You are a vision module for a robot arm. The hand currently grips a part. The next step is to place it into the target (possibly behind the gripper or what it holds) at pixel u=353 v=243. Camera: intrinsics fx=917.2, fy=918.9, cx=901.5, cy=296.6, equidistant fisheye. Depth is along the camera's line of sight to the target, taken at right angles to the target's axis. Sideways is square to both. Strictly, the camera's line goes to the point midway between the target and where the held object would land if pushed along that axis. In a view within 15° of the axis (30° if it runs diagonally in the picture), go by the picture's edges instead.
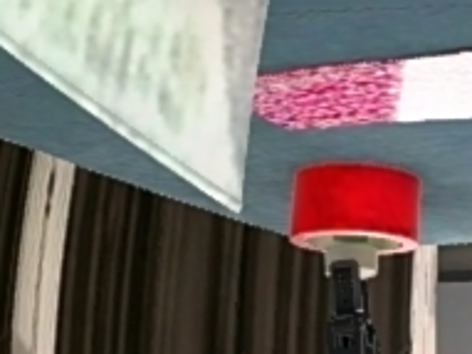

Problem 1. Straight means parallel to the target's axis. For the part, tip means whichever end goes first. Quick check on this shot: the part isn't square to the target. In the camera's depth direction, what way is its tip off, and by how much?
Away from the camera, 5°

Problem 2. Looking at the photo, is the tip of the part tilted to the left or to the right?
To the left.

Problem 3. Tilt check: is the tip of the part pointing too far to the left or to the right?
left
